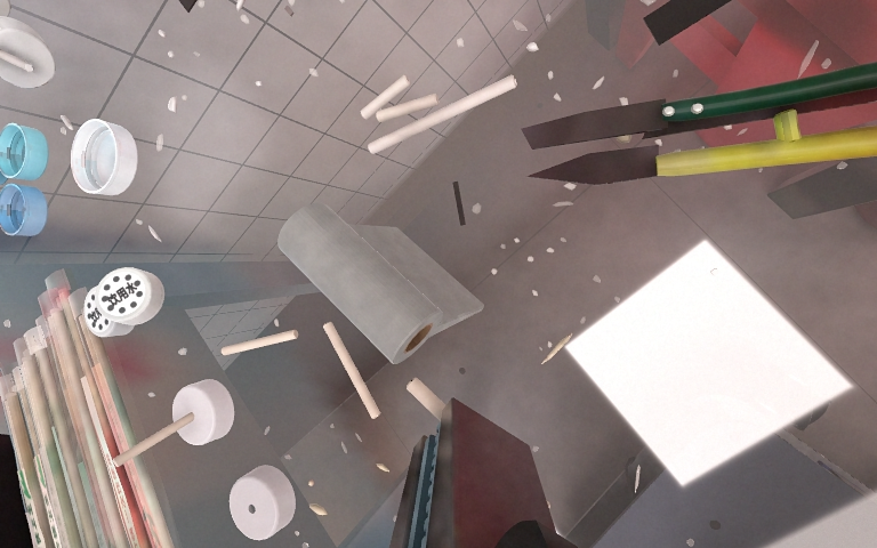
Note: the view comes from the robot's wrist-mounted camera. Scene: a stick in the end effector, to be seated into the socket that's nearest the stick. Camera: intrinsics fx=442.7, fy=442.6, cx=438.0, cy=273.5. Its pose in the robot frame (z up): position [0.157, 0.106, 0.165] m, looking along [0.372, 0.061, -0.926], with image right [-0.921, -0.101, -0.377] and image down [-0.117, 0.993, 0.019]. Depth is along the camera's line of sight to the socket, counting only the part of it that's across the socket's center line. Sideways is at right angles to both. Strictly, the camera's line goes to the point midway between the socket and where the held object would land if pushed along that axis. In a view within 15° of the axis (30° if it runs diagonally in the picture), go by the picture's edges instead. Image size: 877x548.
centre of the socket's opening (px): (418, 338)
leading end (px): (410, 382)
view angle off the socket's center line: 78°
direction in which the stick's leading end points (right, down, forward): [-0.73, -0.61, 0.30]
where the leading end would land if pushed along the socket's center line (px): (394, 365)
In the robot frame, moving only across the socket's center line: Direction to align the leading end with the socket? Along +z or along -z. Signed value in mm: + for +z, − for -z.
-3
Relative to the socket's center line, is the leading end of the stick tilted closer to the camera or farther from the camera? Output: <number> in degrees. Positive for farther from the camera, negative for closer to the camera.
2
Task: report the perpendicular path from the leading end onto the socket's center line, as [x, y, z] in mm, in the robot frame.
[-5.4, -8.2, -2.6]
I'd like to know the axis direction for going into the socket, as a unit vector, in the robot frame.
[0.84, -0.55, 0.00]
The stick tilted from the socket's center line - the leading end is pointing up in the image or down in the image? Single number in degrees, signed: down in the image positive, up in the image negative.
2
